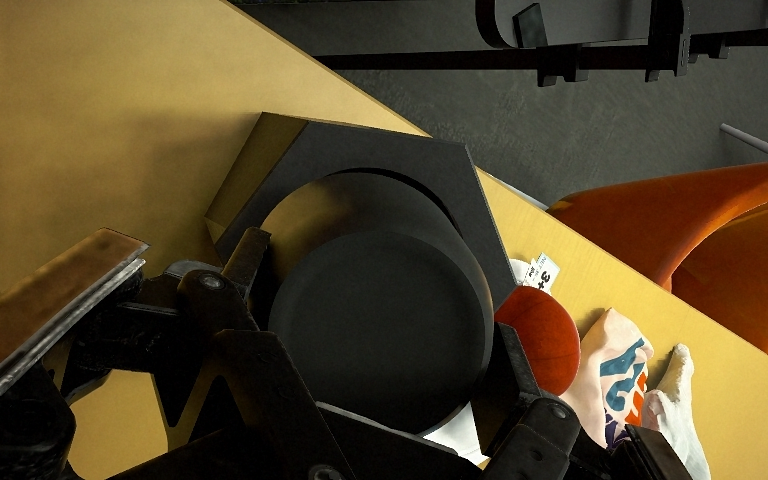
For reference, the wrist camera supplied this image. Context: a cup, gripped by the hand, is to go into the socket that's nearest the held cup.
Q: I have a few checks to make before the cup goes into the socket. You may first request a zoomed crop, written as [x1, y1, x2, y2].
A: [150, 90, 540, 480]
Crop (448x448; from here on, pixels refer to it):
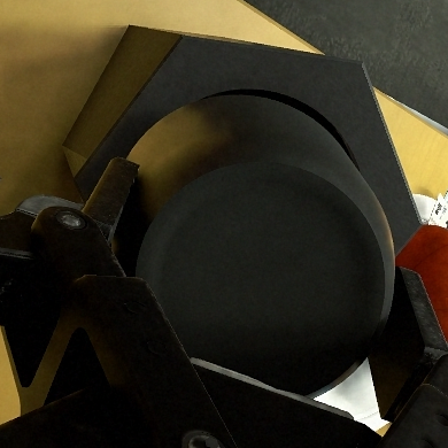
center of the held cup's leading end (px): x=240, y=221
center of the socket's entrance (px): x=251, y=202
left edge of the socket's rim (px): x=135, y=203
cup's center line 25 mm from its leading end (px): x=246, y=238
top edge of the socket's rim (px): x=250, y=86
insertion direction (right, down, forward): [-0.05, -0.19, 0.98]
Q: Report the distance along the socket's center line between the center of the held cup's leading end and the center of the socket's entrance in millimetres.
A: Hard to tell from nearly end-on: about 7 to 33 mm. A look from the side would help.
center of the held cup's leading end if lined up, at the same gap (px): x=253, y=222
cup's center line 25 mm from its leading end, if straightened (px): x=241, y=244
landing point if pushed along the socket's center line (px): x=240, y=201
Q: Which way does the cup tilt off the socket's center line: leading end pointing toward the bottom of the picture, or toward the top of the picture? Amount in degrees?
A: 4° down
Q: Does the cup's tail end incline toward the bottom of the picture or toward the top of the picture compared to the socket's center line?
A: up
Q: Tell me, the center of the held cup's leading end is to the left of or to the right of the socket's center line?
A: left
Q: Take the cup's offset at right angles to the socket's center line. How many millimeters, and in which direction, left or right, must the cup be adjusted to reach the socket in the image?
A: 4 mm, right
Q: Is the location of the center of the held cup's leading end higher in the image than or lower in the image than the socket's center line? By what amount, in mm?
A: 1 mm higher
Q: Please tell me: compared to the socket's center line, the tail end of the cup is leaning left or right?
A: right
